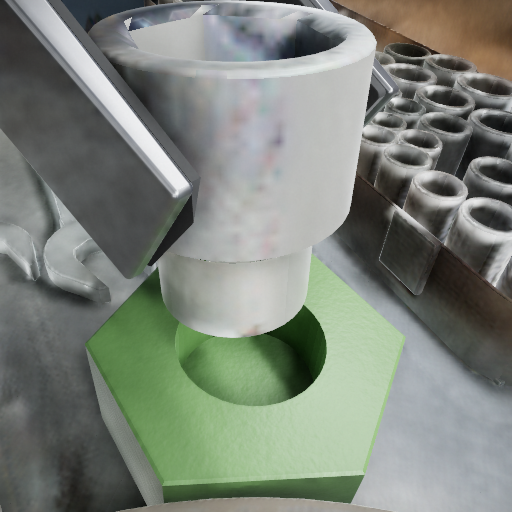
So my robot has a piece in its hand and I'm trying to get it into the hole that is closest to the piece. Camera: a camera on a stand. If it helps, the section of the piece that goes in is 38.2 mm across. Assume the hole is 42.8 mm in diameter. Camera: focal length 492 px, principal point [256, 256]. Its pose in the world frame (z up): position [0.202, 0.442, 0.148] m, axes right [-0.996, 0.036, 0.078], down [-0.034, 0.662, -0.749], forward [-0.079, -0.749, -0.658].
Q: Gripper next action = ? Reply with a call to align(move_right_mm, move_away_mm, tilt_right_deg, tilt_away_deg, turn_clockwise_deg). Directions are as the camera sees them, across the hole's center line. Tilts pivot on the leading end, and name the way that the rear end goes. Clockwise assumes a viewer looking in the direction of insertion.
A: align(5.9, -3.1, 4, -4, 0)
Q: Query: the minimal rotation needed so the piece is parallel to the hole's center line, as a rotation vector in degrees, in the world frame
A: [-4, -3, 0]
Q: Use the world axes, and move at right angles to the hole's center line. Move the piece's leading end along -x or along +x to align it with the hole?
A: -x
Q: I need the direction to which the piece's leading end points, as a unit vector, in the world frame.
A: [-0.06, 0.07, -1.00]
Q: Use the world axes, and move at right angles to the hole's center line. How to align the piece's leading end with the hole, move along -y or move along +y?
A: +y
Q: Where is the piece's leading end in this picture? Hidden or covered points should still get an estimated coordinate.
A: [234, 286]
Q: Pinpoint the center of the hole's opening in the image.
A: [251, 338]
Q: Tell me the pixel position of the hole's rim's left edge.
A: [176, 332]
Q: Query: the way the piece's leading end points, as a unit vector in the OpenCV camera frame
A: [-0.02, 0.79, 0.61]
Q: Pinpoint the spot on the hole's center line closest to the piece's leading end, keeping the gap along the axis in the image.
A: [256, 297]
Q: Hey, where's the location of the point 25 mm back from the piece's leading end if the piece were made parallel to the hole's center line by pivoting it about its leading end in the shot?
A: [240, 210]
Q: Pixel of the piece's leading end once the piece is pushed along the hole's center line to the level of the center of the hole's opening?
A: [231, 328]
